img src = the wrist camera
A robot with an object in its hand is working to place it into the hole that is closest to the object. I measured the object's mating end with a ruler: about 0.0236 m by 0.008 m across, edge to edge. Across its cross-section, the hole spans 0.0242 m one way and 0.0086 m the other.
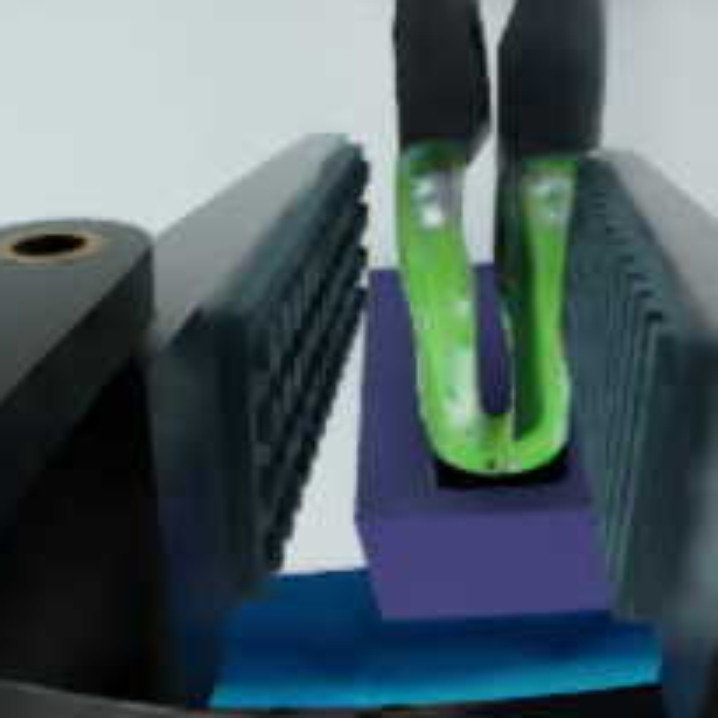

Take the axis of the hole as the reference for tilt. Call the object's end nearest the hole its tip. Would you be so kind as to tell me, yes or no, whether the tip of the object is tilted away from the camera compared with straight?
Yes
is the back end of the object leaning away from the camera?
no
